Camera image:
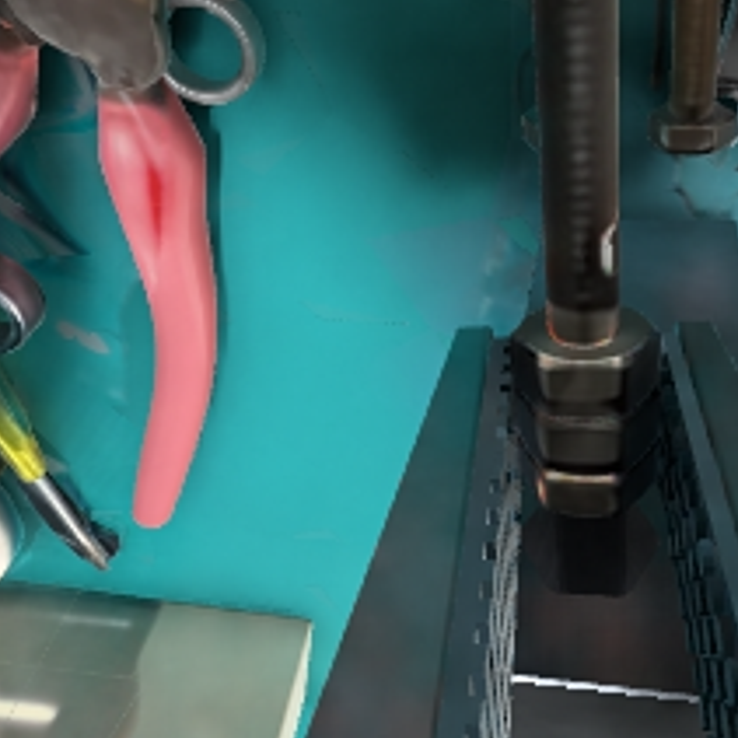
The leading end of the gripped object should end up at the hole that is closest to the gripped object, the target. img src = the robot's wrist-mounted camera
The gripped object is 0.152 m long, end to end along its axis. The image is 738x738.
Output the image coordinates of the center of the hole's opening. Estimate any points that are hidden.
[588, 536]
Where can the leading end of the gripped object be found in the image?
[587, 475]
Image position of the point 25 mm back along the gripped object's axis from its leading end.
[583, 313]
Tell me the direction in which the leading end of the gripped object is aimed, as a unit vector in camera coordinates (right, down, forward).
[0.07, 0.91, 0.40]
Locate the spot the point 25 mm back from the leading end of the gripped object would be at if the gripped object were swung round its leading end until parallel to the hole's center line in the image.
[584, 336]
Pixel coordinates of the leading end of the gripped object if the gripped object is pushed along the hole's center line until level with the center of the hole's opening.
[589, 536]
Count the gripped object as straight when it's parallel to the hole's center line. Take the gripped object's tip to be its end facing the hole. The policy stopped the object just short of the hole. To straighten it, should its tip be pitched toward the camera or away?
Its tip should be pitched away from the camera.
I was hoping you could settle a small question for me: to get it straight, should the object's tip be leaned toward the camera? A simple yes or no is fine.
No
